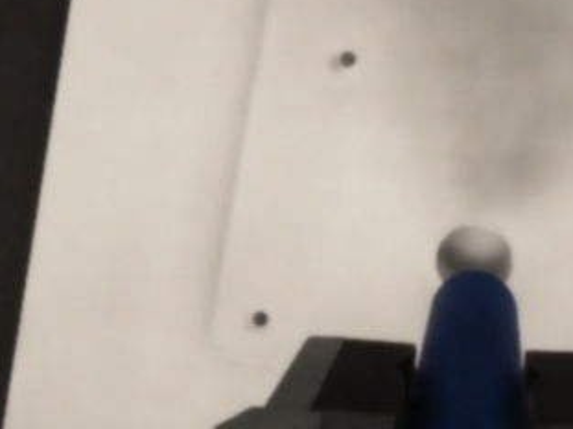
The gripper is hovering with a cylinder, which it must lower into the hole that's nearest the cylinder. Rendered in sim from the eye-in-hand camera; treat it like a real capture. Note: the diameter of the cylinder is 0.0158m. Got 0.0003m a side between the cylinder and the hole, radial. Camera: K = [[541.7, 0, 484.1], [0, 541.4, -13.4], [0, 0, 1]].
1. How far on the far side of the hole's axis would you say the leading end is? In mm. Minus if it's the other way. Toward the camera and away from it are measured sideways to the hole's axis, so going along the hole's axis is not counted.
-2.1
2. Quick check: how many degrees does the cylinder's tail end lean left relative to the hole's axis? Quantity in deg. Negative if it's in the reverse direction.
1
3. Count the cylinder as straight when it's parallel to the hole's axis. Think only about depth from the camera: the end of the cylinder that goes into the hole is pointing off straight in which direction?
Away from the camera
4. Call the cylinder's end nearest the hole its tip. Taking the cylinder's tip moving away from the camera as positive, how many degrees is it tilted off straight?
7°
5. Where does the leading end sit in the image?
[474, 314]
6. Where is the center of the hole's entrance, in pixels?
[474, 261]
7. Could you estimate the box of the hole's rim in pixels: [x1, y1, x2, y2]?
[436, 223, 512, 298]
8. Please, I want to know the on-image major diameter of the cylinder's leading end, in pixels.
91
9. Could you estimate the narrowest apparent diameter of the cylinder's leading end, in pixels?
87
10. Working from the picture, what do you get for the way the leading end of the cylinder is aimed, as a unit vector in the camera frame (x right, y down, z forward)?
[0.02, 0.08, 1.00]
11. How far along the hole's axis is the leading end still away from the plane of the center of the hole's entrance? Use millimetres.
21.3 mm
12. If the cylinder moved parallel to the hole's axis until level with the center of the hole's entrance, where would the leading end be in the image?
[476, 252]
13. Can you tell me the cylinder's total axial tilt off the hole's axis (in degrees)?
7
